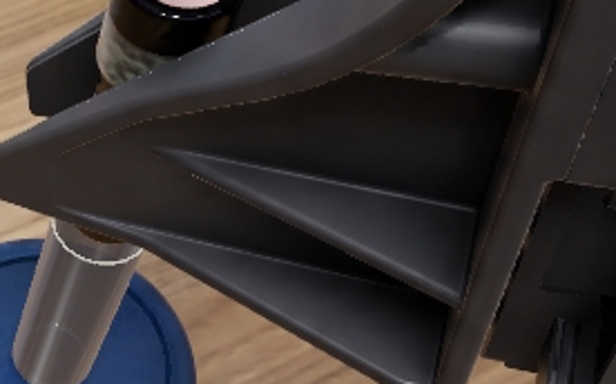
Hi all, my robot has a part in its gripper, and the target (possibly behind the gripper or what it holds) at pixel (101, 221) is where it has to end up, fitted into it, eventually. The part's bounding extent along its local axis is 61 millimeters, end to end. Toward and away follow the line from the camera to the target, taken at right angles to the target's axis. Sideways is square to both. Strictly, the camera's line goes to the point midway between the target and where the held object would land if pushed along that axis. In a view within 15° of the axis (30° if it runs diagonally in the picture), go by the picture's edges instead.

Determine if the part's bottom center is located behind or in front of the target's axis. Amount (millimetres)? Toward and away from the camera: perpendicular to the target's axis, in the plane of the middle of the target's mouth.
In front, 2.1 mm
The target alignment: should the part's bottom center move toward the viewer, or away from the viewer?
Away
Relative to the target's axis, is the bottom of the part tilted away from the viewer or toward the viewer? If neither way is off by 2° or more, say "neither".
neither
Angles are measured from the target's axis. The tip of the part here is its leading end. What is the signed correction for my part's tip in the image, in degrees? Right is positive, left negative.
-2°
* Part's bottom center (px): (109, 209)
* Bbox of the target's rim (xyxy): [54, 183, 148, 261]
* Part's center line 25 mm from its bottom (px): (135, 125)
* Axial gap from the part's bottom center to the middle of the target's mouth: 7.4 mm
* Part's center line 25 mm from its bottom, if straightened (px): (140, 127)
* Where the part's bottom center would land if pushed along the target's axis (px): (101, 231)
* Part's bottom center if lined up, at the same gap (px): (109, 200)
